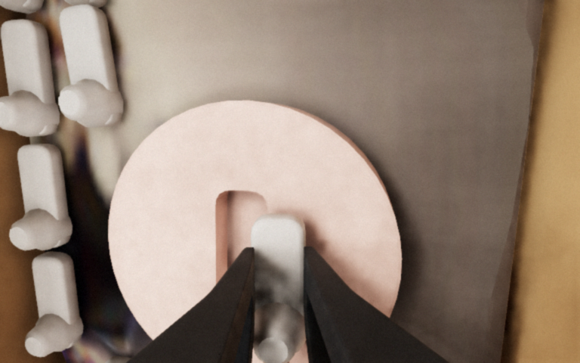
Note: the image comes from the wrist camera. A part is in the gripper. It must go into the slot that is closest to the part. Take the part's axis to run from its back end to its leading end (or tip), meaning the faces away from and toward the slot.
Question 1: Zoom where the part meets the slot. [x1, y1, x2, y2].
[100, 113, 350, 363]
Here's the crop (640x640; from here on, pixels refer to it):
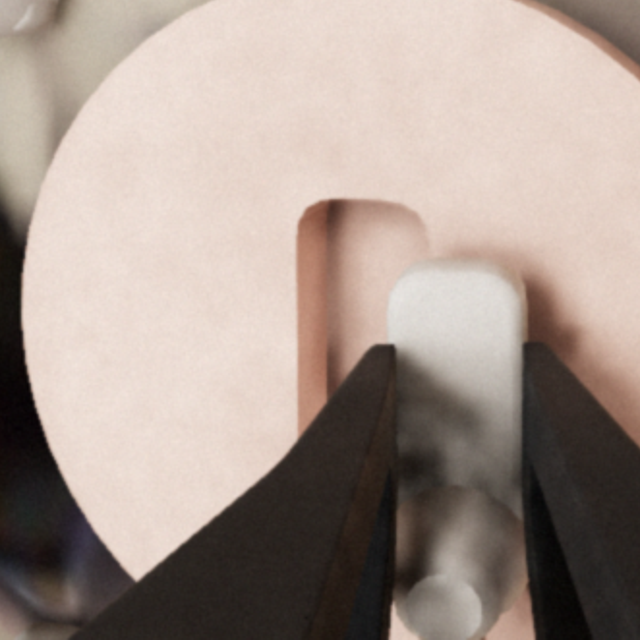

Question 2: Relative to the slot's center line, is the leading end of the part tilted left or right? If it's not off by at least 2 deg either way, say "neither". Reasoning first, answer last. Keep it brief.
Leading end at (463, 424)
10 mm back along its center line: (453, 460)
If it were straight, that would be at (445, 460)
The difference has a component of 7.5 px right
At about 8.03 px/mm, that's 7.5 / 8.03 = 0.9 mm
Its back end leans asin(0.9 / 10) = 5° that way, so its leading end points left
So: left

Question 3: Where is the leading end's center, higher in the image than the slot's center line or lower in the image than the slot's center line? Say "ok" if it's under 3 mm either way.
lower

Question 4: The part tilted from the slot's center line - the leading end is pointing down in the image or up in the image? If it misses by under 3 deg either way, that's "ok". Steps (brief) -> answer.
Leading end at (463, 424)
10 mm back along its center line: (453, 460)
If it were straight, that would be at (445, 460)
The difference has a component of 0.2 px down in the image
At about 7.61 px/mm, that's 0.2 / 7.61 = 0.0 mm
Its back end leans asin(0.0 / 10) = 0° that way
So: ok

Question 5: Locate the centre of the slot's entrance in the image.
(365, 369)

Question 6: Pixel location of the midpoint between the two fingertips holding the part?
(458, 381)

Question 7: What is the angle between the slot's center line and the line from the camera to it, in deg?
29 deg

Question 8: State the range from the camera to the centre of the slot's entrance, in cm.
13.4 cm

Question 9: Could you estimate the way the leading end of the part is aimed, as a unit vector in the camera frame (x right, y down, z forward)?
[0.11, -0.18, 0.98]

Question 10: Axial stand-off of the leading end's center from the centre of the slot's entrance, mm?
5.8 mm

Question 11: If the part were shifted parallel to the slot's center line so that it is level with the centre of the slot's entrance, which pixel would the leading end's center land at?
(473, 405)
